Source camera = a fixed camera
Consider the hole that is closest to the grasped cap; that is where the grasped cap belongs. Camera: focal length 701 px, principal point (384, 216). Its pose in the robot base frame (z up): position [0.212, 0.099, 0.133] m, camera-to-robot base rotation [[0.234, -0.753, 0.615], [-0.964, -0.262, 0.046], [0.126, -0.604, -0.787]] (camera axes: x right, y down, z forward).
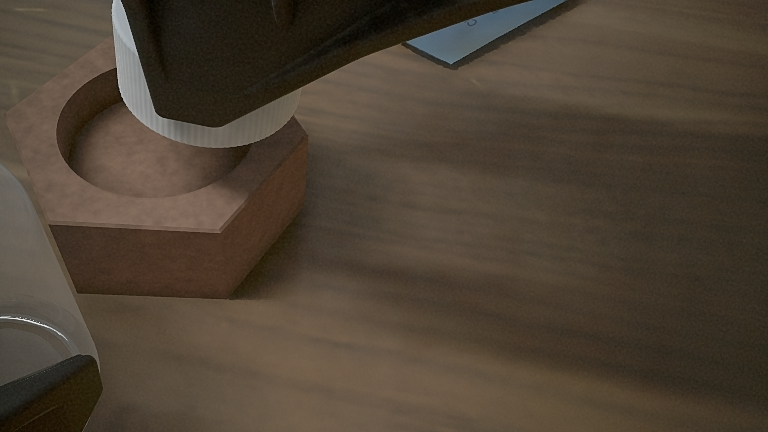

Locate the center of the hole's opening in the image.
(159, 123)

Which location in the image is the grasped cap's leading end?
(212, 81)

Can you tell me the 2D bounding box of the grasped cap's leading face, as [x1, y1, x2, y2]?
[118, 22, 300, 148]

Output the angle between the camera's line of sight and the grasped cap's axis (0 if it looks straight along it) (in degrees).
46.0 deg

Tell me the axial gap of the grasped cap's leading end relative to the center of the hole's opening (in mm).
14 mm

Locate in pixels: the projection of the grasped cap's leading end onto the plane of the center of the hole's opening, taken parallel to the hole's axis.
(216, 126)

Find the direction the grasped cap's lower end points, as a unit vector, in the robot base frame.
[-0.01, 0.10, -1.00]

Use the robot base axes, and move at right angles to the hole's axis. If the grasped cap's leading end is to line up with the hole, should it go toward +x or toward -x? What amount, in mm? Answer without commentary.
-x, 3 mm

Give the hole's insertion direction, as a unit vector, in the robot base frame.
[0.00, 0.00, -1.00]

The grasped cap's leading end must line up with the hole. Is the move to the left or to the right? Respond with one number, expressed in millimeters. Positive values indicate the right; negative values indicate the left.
-12

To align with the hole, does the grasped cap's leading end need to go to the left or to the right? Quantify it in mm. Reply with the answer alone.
left, 12 mm

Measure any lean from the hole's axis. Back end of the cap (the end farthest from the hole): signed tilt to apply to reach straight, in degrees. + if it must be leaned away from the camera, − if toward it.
2.4°

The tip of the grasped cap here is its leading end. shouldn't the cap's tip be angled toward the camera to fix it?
yes

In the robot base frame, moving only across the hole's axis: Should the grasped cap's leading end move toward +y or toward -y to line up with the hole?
+y
